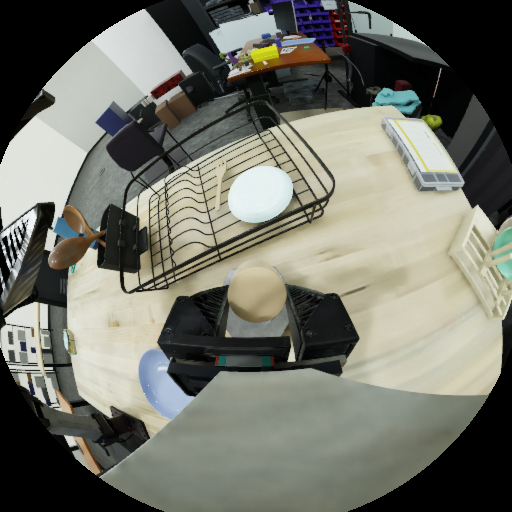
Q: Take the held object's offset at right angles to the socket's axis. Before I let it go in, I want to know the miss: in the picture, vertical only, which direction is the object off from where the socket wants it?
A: Up

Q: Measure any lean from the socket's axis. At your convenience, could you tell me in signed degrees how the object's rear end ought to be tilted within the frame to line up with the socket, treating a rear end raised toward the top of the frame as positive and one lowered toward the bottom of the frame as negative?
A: +8°

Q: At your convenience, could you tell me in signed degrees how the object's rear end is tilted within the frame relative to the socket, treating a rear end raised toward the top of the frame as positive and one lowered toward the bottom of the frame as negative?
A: -8°

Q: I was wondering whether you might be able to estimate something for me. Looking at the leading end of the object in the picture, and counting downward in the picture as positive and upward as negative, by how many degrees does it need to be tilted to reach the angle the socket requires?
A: +8°
